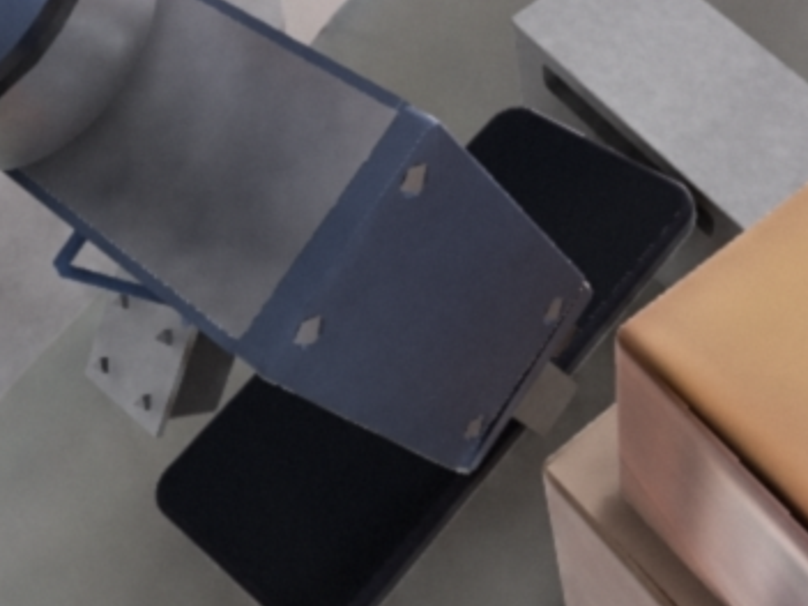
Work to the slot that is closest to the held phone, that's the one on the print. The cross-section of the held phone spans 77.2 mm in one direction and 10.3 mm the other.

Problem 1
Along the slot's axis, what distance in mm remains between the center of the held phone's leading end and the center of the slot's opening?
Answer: 7.4 mm

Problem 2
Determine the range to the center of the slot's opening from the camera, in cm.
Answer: 38.4 cm

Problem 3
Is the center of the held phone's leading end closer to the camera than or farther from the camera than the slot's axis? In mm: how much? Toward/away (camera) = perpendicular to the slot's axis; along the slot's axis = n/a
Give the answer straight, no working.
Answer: Closer, 4.1 mm

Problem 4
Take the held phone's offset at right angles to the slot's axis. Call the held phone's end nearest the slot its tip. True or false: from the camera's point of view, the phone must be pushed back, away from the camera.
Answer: True

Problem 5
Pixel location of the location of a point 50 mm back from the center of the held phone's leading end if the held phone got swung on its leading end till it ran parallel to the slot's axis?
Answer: (479, 244)

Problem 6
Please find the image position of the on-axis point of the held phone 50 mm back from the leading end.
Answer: (503, 266)

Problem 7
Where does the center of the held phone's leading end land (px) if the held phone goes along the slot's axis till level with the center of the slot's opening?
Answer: (623, 137)

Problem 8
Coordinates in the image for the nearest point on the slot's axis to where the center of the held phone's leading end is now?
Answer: (606, 161)

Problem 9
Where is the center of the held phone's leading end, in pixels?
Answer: (605, 151)

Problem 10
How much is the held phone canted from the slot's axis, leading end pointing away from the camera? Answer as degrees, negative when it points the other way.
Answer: 4

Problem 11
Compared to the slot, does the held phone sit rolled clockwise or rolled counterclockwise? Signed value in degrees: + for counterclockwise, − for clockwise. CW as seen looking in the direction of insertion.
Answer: 9

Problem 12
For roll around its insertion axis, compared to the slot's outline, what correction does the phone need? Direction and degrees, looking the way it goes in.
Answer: Clockwise 9°

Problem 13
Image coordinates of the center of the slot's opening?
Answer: (624, 147)

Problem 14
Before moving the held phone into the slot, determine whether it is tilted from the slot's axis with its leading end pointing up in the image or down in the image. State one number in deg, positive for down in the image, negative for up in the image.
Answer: -11
